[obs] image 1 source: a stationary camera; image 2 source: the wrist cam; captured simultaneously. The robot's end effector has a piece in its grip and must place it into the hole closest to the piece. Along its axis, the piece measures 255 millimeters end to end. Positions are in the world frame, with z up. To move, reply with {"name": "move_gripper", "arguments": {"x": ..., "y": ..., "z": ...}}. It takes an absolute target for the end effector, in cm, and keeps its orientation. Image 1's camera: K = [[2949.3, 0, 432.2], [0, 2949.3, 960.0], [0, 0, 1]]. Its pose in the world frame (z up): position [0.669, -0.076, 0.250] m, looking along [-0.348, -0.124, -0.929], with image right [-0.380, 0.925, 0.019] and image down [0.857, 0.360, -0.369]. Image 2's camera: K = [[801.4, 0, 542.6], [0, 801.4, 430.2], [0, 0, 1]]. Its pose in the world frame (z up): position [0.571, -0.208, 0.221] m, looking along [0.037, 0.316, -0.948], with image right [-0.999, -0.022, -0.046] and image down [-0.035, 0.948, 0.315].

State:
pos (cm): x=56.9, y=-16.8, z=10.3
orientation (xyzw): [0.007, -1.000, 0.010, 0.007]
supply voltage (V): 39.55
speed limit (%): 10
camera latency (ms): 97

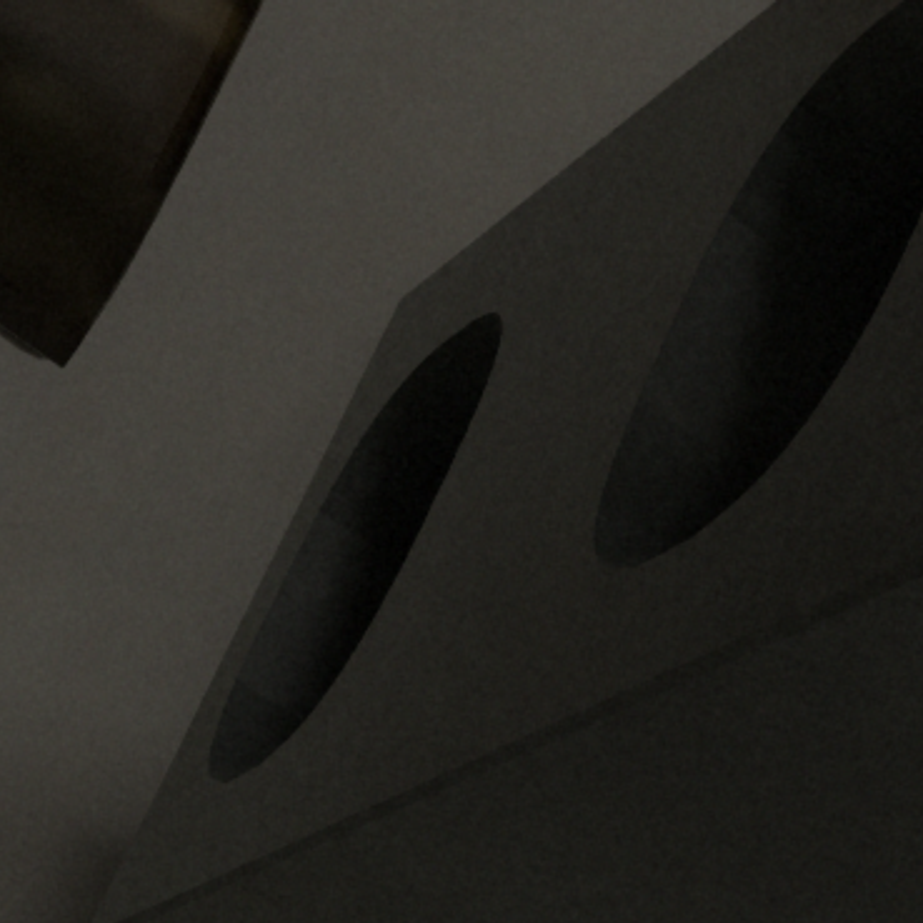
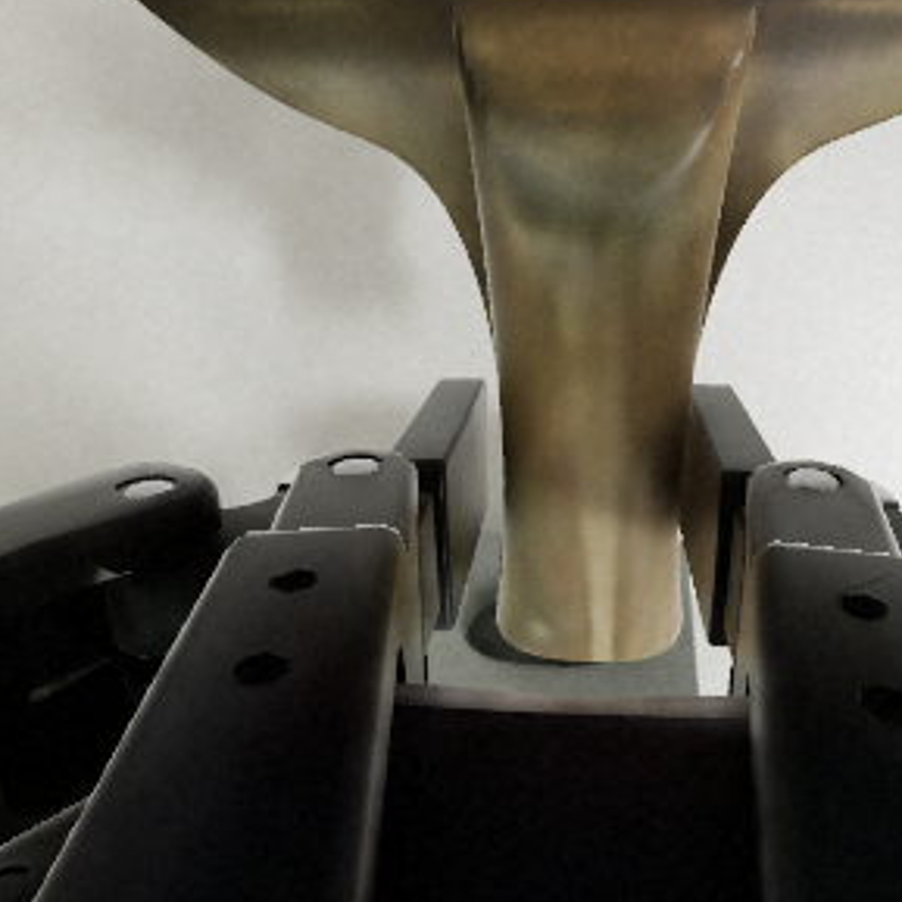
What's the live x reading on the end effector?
56.9 cm
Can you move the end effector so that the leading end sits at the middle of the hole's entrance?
{"name": "move_gripper", "arguments": {"x": 57.7, "y": -15.3, "z": 7.6}}
